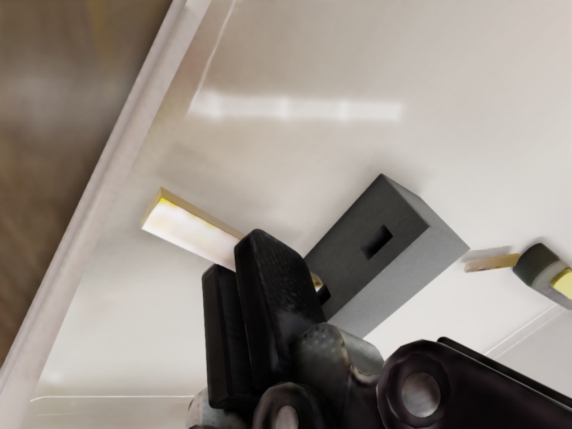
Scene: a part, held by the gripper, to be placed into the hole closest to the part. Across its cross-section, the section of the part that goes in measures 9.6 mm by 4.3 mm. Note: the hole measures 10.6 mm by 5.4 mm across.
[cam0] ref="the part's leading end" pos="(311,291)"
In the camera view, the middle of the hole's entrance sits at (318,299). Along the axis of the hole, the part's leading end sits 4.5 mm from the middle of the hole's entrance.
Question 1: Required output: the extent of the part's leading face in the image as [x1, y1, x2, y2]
[299, 276, 324, 305]
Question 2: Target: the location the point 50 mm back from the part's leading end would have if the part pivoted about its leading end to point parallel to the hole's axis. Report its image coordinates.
(157,256)
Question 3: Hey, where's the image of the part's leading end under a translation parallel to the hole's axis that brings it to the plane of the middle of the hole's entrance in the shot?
(321,293)
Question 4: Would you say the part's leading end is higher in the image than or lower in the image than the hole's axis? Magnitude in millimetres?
higher, 2 mm
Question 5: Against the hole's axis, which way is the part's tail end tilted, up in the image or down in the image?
up
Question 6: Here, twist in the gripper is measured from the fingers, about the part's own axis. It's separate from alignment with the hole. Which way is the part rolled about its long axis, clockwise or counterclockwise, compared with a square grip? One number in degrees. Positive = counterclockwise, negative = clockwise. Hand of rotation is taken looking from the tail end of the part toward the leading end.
10.8
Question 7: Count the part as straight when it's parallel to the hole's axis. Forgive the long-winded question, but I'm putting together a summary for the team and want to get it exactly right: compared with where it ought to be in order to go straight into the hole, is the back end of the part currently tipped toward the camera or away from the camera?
Toward
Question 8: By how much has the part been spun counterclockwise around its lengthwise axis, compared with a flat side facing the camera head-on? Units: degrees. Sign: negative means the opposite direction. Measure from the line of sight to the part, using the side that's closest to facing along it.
-26.5
